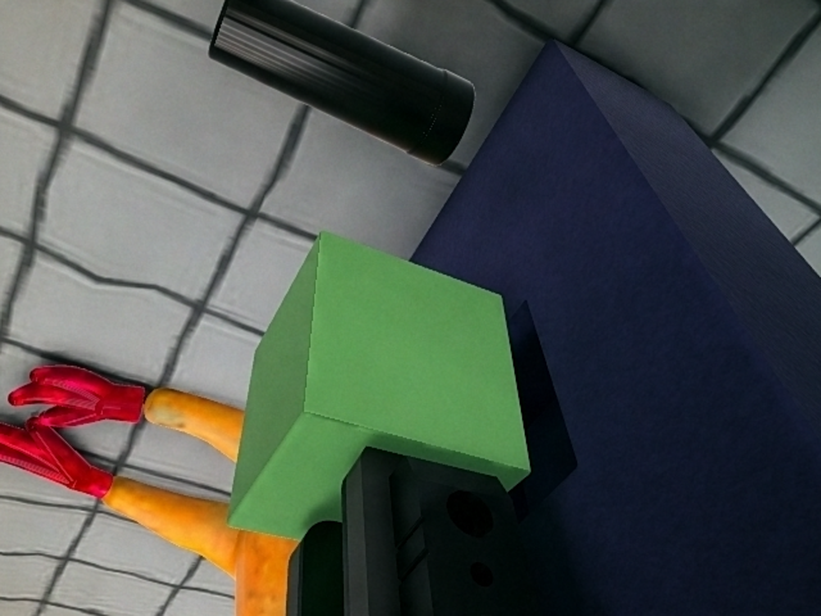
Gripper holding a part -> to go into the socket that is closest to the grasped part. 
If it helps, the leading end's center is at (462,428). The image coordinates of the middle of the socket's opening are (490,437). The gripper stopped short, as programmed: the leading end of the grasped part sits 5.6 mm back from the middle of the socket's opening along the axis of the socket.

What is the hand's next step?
Turn the part 7° counterclockwise, as seen from its rear end. Then push it straight in.
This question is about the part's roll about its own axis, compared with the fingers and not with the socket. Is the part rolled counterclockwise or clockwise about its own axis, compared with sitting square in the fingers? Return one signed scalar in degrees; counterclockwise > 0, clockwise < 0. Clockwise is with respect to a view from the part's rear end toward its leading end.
-6
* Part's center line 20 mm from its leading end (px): (361,399)
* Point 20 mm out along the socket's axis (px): (392,407)
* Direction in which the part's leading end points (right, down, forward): [0.89, 0.30, 0.35]
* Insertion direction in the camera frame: [0.88, 0.32, 0.34]
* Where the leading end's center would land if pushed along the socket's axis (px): (489,436)
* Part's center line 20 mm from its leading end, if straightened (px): (361,397)
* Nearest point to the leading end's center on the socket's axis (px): (464,429)
